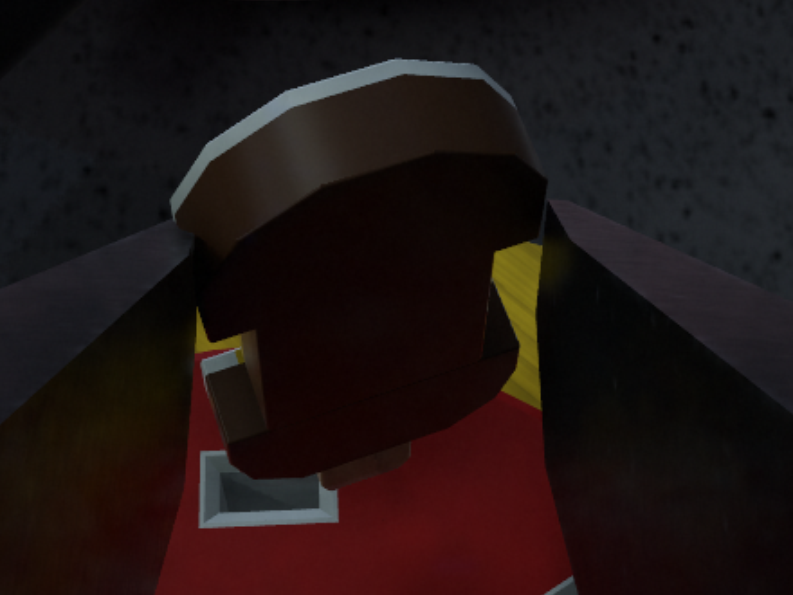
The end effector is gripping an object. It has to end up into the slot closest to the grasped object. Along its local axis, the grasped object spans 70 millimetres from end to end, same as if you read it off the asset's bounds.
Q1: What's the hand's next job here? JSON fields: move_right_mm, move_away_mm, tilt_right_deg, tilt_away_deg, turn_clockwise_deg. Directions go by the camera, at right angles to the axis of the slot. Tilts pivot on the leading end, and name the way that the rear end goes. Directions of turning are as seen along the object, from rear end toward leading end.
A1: {"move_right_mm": -9.4, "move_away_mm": 2.9, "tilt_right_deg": -1, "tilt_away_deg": -1, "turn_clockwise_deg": 17}

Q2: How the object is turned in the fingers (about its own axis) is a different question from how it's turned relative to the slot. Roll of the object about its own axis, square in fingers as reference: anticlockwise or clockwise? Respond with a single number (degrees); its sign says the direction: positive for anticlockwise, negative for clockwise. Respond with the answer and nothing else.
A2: 20
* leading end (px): (362, 473)
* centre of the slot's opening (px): (268, 486)
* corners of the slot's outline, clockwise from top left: (210, 461), (326, 456), (327, 512), (209, 517)
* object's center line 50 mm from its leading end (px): (360, 250)
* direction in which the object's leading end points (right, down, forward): [-0.04, 0.54, 0.84]
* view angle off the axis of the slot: 19 deg
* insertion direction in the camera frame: [-0.03, 0.53, 0.85]
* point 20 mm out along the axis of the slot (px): (257, 417)
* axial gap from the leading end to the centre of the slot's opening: 9.2 mm
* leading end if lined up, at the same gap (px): (263, 456)
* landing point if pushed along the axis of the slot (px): (363, 503)
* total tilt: 1 deg
